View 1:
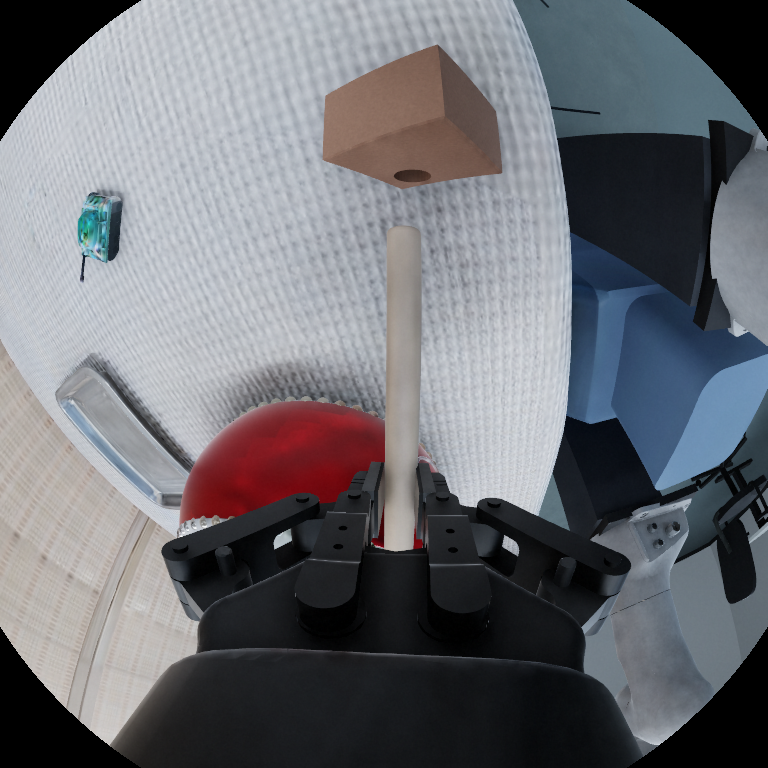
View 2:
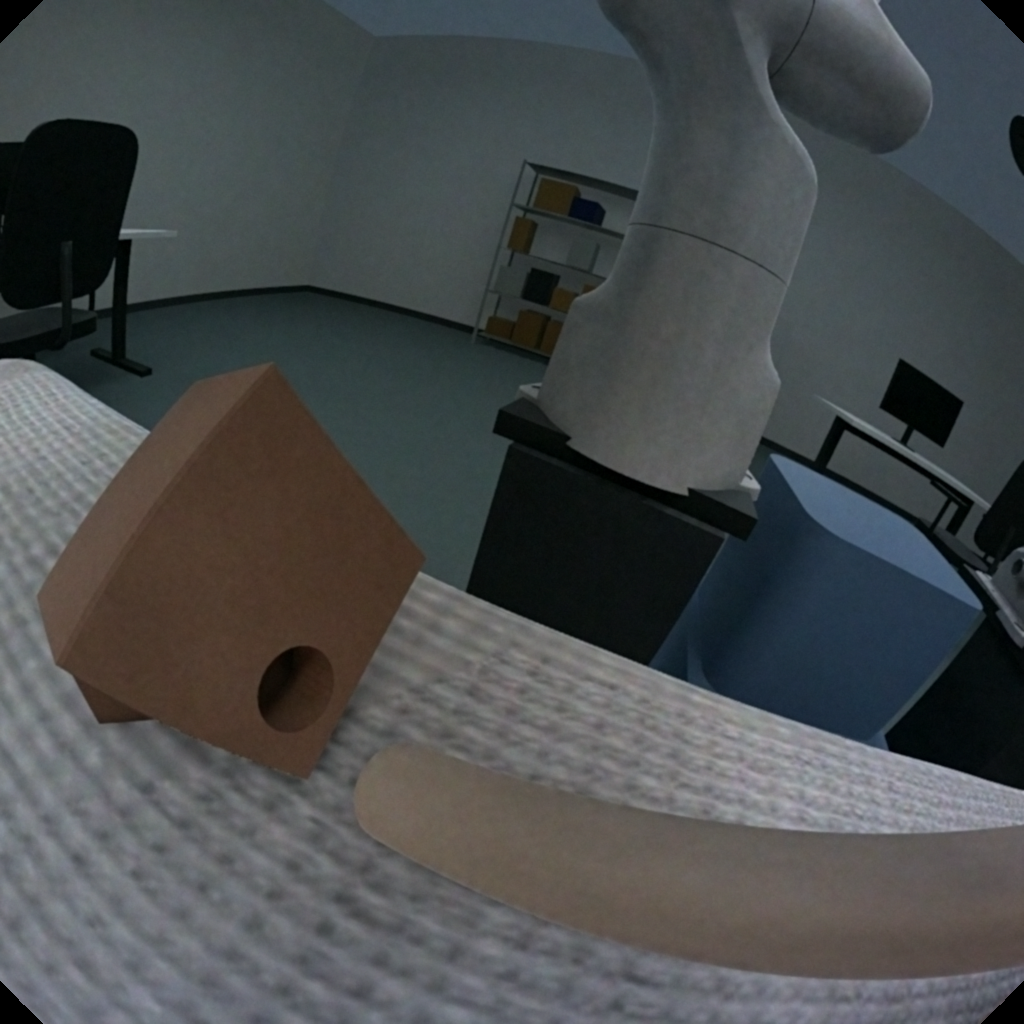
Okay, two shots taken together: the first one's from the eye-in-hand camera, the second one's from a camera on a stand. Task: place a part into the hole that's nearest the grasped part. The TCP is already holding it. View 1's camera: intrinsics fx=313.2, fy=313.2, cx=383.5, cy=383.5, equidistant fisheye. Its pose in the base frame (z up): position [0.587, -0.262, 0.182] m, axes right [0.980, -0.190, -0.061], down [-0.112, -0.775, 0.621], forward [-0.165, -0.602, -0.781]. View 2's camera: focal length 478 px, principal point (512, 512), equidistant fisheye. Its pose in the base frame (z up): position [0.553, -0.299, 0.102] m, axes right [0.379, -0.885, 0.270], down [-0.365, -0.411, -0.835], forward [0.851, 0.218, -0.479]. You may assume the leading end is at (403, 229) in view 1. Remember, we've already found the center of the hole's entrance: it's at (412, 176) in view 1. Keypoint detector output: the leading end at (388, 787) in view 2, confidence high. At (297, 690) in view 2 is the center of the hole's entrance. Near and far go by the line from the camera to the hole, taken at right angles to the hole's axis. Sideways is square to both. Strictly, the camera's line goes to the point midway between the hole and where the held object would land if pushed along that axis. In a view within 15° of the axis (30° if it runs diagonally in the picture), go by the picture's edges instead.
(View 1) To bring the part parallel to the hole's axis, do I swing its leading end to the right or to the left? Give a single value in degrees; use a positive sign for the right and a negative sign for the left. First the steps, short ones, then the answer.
Leading end at (403, 229)
50 mm back along its center line: (403, 337)
If it were straight, that would be at (404, 336)
The difference has a component of 0.2 px to the left
At about 2.21 px/mm, that's 0.2 / 2.21 = 0.1 mm
Its back end leans asin(0.1 / 50) = 0° that way
Answer: 0

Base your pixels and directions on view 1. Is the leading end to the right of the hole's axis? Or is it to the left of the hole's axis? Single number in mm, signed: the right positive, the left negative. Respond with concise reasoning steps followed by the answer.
Leading end at (403, 229), hole at (412, 176)
Gap along the axis ≈ 25.3 mm
Pushed straight in, it lands at (402, 179)
Its miss has a component of 9.7 px to the left
Scale that way ≈ 2.21 px/mm
Offset = 9.7 / 2.21 = 4.4 mm
Answer: -4.4

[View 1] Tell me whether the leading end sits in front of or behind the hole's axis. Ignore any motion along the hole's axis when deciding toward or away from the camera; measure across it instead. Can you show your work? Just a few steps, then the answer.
View 1: leading end at (403, 229), hole at (412, 176)
View 2: leading end at (388, 787), hole at (297, 690)
Let g be the gap along the axis, d the offset away from view 1's camera, and s the offset to the right in view 1
s ≈ -4.4 mm
In view 1 it looks 24.9 mm out along the axis: 0.93 g + 0.36 d + 0.01 s = 24.9
In view 2 it looks 5.7 mm across the axis (down is positive): 0.51 d - 0.86 s = 5.7
Solving: g = 25.4 mm, d = 3.8 mm
Answer: Behind

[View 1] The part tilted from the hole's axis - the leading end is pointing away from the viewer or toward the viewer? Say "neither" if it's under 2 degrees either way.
Away

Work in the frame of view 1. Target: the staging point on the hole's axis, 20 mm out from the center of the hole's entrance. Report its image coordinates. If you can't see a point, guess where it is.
(413, 216)

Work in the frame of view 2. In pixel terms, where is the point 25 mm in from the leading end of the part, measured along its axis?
(543, 850)

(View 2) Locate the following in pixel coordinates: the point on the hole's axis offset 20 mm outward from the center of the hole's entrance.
(376, 737)

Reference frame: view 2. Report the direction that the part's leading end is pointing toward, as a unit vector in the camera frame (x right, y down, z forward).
[-0.84, 0.02, 0.54]

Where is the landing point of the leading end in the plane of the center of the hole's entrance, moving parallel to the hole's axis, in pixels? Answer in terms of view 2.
(285, 719)
